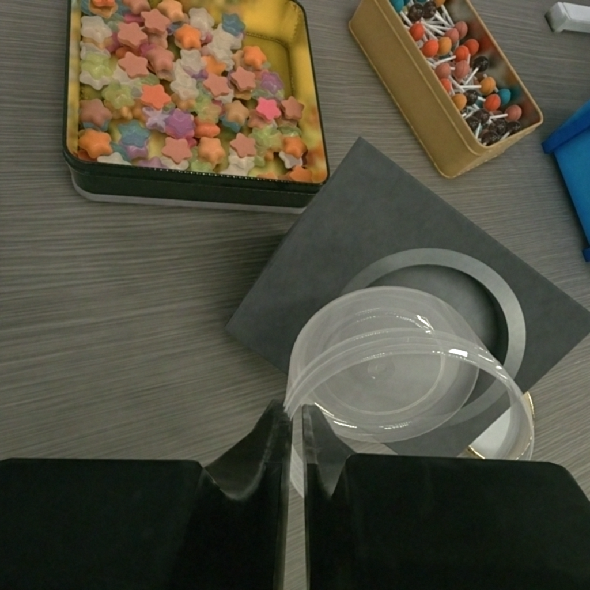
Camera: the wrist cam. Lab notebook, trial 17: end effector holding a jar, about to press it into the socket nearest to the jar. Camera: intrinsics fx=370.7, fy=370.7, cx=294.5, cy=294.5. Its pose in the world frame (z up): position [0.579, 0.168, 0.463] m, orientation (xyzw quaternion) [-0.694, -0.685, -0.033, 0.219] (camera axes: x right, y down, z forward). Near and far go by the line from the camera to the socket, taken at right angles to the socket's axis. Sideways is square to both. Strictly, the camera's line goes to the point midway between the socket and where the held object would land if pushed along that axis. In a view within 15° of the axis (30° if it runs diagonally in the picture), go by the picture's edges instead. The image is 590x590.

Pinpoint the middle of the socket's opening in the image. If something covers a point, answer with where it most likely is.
(421, 344)
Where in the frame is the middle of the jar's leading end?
(380, 363)
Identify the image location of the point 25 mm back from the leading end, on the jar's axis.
(389, 400)
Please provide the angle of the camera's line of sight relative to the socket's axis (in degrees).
25 degrees
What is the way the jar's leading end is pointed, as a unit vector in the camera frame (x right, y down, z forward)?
[0.06, -0.42, 0.91]
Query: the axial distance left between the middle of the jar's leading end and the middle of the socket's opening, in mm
21.9 mm
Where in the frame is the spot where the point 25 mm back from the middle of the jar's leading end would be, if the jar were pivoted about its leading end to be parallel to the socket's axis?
(386, 390)
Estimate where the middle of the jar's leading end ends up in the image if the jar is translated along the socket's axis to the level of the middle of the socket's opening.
(375, 345)
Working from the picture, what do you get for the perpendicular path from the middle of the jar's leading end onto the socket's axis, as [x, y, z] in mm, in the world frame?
[1.6, 19.9, 10.5]
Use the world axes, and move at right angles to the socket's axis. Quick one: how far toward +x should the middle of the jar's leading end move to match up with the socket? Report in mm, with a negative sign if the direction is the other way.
1.6
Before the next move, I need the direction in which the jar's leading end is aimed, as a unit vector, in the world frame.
[-0.63, 0.36, -0.69]
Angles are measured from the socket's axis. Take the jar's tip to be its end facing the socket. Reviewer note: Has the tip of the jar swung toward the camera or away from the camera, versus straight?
The tip has swung 11° toward the camera.
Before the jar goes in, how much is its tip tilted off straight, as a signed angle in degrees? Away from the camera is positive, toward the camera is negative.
-11°
